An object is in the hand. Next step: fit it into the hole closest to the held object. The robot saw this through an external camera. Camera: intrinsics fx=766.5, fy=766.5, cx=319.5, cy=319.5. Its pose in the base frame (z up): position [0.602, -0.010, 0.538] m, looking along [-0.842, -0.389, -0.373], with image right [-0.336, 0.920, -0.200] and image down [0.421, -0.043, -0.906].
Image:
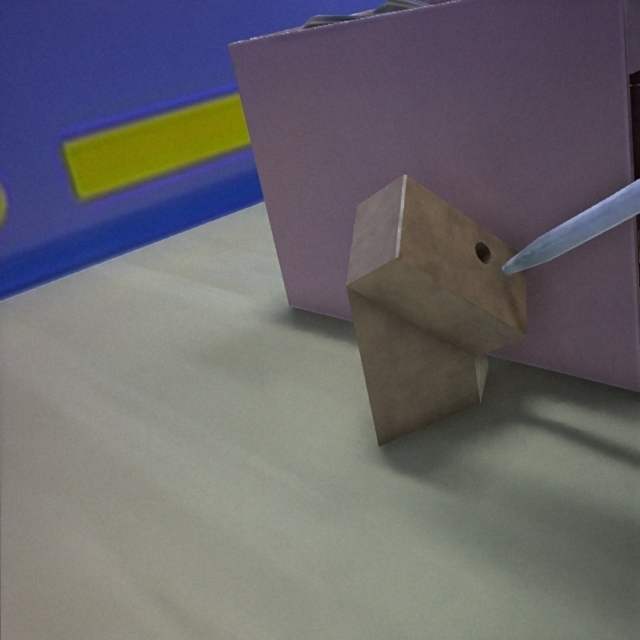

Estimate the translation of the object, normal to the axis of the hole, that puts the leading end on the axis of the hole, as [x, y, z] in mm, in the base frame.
[0.2, -3.3, 6.4]
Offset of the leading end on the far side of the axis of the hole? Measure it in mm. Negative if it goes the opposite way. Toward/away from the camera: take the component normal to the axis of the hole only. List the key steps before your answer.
Leading end at (506, 269), hole at (483, 253)
Gap along the axis ≈ 2.9 mm
Pushed straight in, it lands at (498, 273)
Its miss has a component of 4.2 px further from the camera
Scale that way ≈ 2.0 px/mm
Offset = 4.2 / 2.0 = 2.1 mm
=> 2.1
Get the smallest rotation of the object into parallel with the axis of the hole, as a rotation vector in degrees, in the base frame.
[-7, -3, 11]
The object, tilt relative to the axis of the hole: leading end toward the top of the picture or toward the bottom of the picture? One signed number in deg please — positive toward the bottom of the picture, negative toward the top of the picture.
4
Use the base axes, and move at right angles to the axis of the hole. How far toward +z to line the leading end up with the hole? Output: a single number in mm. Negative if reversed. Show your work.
Move toward the bottom of the picture ≈ -7.0 mm, along [0.26, 0.38, -0.89]
Move further from the camera ≈ -2.1 mm, along [-0.93, 0.35, -0.12]
z: -7.0 × -0.89 + -2.1 × -0.12 = 6.5 mm
=> 6.5
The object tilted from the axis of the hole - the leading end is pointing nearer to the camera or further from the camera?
Further
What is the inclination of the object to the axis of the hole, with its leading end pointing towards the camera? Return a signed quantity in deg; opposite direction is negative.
-12
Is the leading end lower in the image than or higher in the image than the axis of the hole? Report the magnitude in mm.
Lower, 7.0 mm
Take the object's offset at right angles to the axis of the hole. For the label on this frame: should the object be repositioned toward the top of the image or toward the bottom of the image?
Top
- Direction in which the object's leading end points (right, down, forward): [-0.43, 0.31, 0.85]
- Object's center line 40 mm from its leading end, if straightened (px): (638, 207)
